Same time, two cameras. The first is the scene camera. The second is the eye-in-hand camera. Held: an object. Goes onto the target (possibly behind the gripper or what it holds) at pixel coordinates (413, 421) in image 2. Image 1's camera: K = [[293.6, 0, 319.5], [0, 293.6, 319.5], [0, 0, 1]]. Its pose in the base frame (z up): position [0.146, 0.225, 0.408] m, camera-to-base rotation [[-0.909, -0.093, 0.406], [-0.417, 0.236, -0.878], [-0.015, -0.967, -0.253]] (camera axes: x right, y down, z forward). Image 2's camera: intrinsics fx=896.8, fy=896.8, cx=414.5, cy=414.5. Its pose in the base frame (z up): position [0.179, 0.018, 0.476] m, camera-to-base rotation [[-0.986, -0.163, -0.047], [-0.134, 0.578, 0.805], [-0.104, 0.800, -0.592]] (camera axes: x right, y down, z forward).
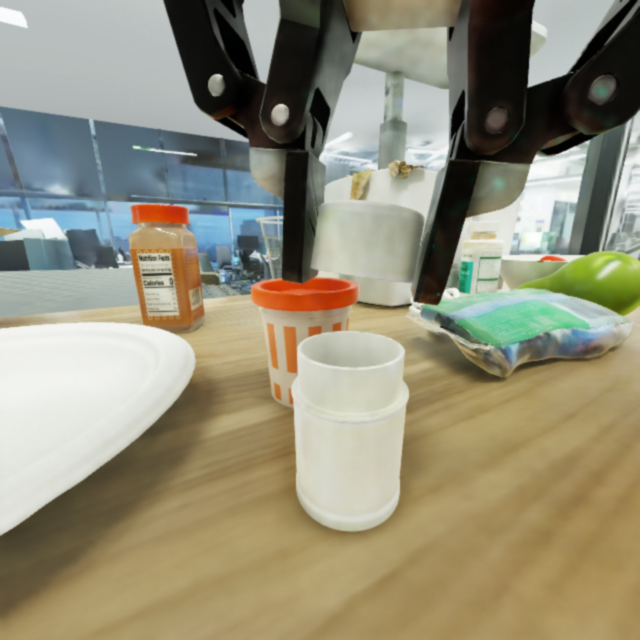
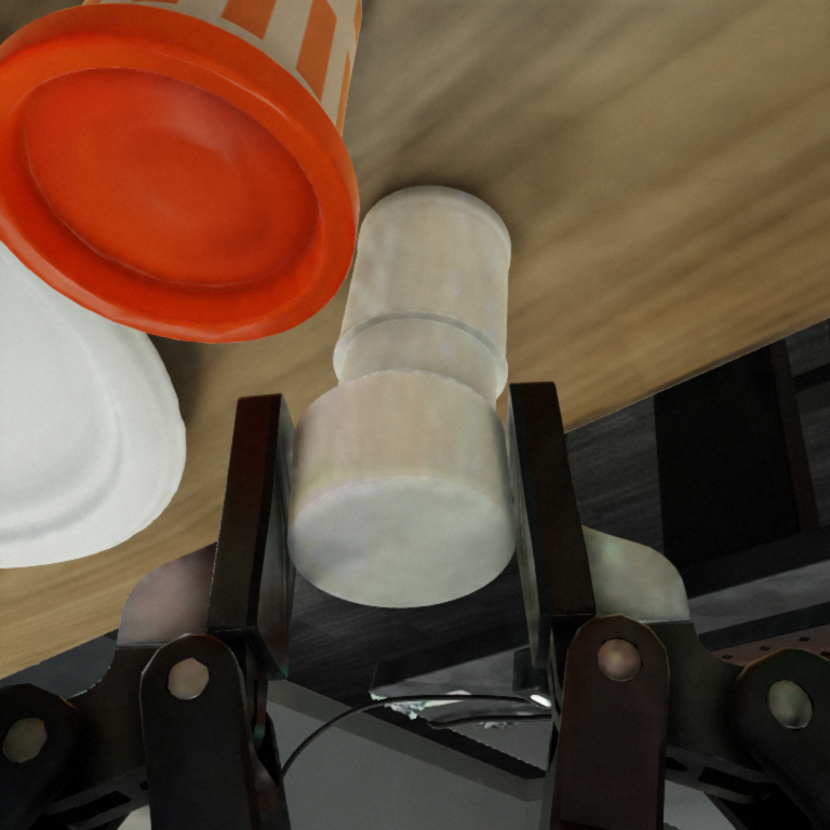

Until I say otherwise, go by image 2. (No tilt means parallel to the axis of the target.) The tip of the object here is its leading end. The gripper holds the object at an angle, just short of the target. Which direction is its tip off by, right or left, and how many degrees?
Left, 7 degrees
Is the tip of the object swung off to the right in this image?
No.
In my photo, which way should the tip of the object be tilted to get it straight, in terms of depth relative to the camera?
Toward the camera
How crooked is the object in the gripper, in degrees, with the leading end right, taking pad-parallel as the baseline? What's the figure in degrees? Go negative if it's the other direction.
0
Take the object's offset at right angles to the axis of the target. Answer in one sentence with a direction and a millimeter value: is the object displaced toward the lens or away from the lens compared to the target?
It is displaced 18 mm toward the lens.
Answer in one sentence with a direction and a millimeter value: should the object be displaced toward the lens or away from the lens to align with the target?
It should be displaced 18 mm away from the lens.
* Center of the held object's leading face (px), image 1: (360, 275)
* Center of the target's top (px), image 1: (349, 346)
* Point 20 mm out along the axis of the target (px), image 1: (350, 274)
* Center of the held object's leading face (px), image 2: (399, 445)
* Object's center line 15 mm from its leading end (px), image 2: (401, 525)
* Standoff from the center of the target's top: 18 mm
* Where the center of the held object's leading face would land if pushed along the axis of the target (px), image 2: (411, 358)
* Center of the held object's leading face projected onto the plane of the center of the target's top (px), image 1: (359, 328)
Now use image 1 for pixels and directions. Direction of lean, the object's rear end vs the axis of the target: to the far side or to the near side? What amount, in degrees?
Far side, 4 degrees
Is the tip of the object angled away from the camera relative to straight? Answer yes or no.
no
